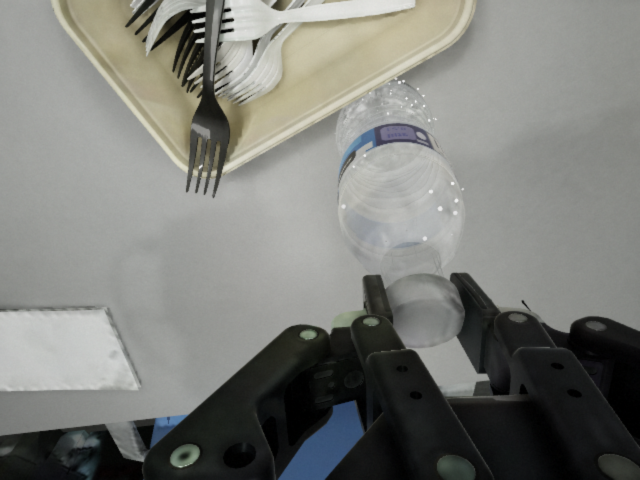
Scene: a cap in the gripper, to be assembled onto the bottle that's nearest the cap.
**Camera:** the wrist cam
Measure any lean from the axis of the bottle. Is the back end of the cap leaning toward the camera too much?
No
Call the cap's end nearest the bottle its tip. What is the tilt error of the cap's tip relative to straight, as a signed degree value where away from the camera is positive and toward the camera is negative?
-7°
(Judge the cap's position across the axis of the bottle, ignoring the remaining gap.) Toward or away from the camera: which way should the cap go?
Toward the camera
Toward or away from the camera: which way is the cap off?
Away from the camera
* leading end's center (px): (418, 299)
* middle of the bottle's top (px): (413, 280)
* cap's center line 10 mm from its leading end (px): (423, 320)
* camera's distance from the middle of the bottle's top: 17.1 cm
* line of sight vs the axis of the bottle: 40 degrees
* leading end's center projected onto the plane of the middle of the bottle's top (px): (415, 284)
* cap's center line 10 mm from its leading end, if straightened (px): (422, 318)
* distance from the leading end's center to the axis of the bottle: 2 mm
